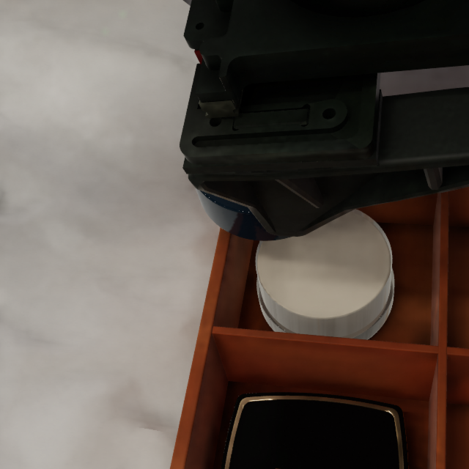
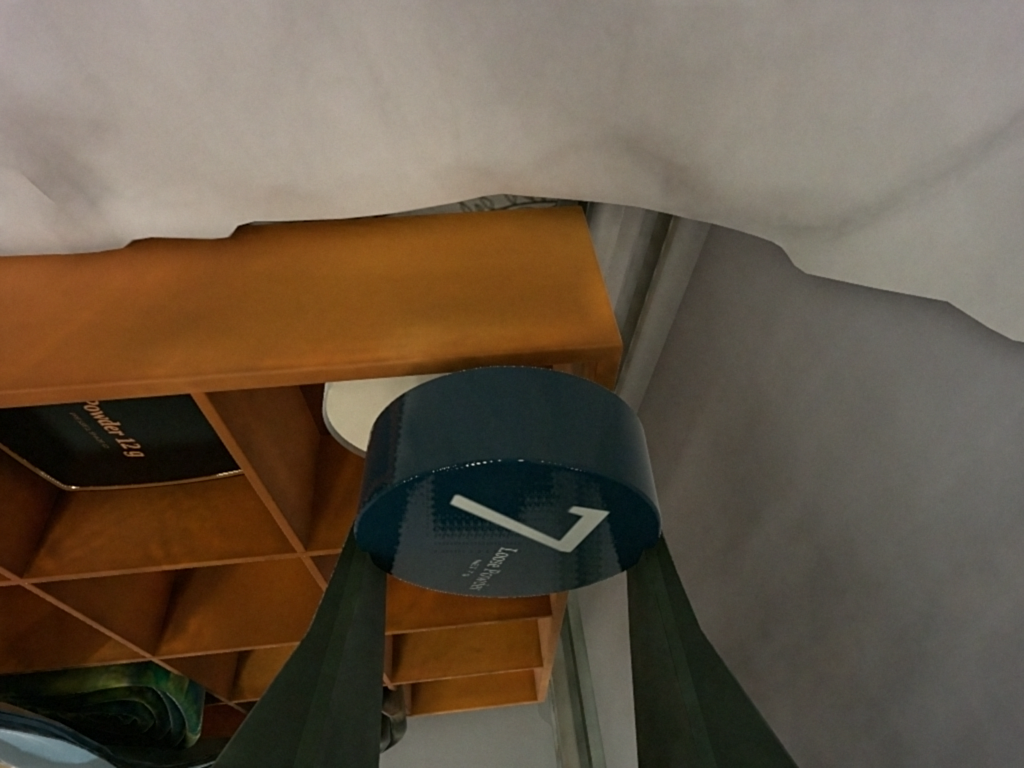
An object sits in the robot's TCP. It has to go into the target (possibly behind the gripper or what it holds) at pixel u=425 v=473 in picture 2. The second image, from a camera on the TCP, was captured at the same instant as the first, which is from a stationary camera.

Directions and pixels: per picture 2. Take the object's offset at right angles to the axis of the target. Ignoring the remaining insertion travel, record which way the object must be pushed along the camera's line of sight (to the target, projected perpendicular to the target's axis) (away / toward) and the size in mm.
Away, 26.6 mm
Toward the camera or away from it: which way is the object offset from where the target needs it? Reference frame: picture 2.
Toward
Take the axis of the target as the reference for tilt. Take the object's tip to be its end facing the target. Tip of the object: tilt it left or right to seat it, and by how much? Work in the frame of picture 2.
Left by 5°
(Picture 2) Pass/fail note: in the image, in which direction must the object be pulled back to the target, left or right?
Left
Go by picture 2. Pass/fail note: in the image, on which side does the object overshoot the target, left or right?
Right
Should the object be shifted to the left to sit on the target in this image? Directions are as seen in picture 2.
Yes
